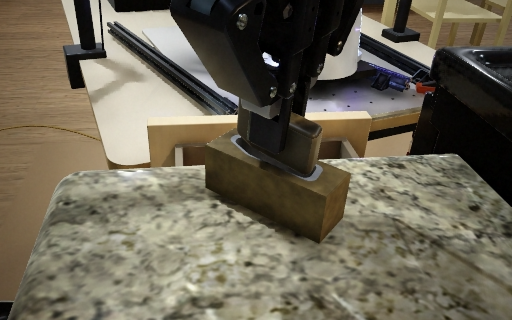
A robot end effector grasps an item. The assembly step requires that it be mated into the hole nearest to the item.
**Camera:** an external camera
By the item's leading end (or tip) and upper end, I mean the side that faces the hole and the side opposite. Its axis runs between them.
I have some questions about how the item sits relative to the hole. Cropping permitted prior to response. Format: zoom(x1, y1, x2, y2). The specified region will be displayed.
zoom(180, 80, 350, 250)
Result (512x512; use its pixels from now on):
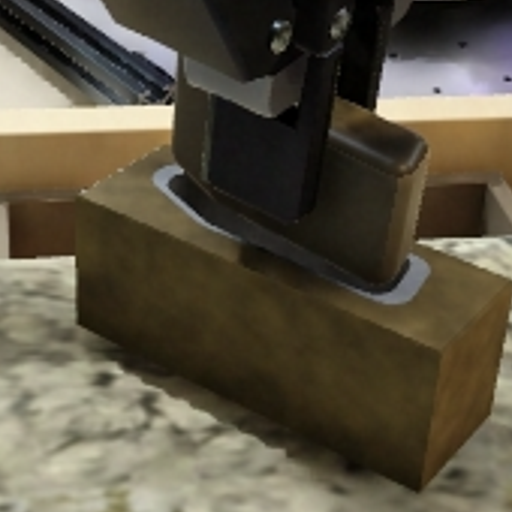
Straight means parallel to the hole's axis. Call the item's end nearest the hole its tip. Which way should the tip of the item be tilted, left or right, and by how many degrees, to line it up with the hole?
Right, 3 degrees
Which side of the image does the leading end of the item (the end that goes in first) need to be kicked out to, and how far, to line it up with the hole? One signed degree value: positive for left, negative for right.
-3°
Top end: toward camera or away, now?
toward
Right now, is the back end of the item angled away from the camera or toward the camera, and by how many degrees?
Toward the camera, 7 degrees
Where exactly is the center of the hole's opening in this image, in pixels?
(277, 229)
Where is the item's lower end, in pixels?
(279, 216)
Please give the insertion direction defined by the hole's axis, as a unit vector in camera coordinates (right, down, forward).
[-0.05, 0.84, 0.53]
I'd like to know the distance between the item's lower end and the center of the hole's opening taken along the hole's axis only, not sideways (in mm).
3 mm
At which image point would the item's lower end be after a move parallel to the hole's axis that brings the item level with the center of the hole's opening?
(278, 230)
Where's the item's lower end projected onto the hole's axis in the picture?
(278, 215)
